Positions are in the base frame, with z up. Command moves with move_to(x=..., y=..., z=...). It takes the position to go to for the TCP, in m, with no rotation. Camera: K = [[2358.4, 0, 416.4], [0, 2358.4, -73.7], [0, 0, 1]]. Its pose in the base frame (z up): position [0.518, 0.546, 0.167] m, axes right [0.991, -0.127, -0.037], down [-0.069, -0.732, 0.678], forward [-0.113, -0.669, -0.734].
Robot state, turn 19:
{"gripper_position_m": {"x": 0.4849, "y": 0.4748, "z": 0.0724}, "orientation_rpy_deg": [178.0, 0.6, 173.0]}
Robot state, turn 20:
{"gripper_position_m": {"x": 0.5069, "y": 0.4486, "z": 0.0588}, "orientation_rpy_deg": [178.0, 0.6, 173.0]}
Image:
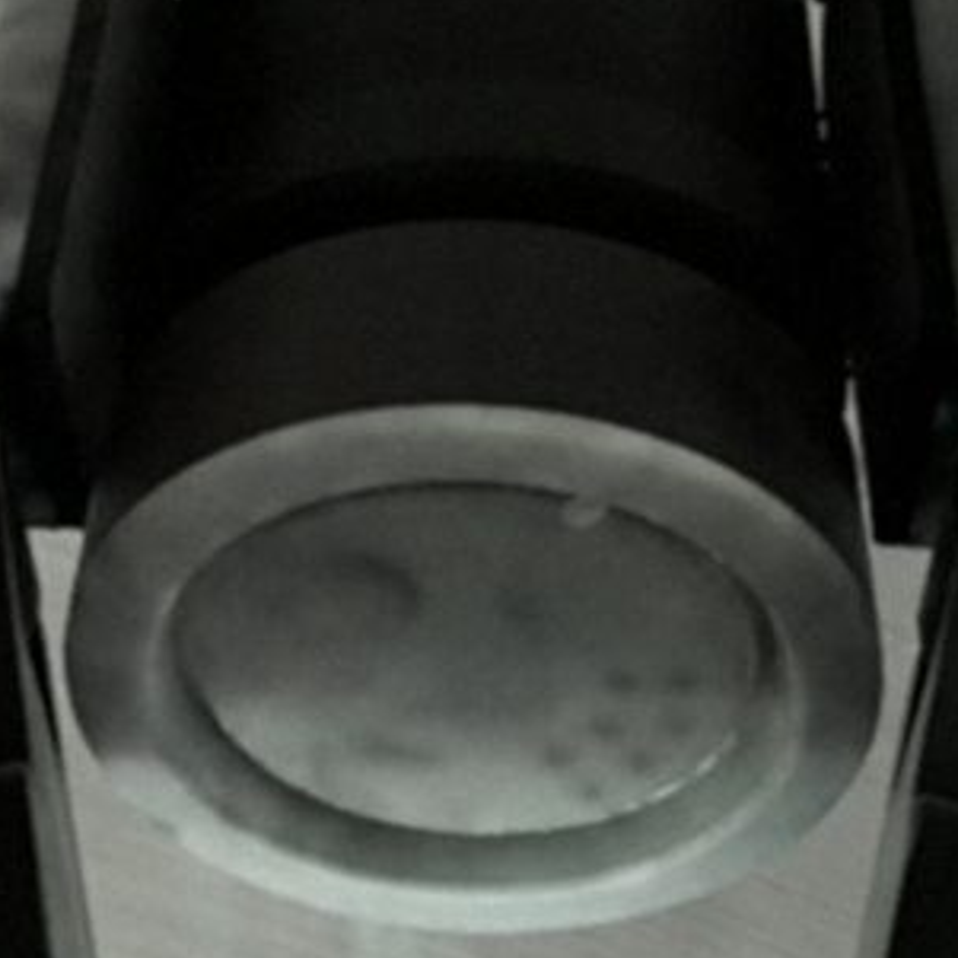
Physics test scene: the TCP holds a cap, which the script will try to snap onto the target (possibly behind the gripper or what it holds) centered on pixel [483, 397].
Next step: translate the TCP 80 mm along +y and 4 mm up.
move_to(x=0.5069, y=0.5286, z=0.0628)

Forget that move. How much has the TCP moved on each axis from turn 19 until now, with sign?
{"x": 0.0220, "y": -0.0262, "z": -0.0136}
